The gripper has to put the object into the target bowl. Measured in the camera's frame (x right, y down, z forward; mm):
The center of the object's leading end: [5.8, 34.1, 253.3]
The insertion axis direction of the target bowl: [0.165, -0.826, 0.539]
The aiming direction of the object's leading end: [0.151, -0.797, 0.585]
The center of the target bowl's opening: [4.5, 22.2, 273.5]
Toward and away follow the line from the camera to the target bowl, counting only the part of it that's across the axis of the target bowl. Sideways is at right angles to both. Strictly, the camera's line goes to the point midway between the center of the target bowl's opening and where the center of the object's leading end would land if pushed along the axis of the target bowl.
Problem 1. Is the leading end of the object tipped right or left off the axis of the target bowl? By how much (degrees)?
1° left
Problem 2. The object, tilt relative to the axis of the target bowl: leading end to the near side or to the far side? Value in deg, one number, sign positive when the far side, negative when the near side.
3
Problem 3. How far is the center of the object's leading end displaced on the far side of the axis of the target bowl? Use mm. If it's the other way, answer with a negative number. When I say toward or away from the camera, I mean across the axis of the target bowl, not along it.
-10.7
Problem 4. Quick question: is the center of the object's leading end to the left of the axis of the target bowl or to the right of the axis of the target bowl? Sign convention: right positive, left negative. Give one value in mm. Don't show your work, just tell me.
4.1
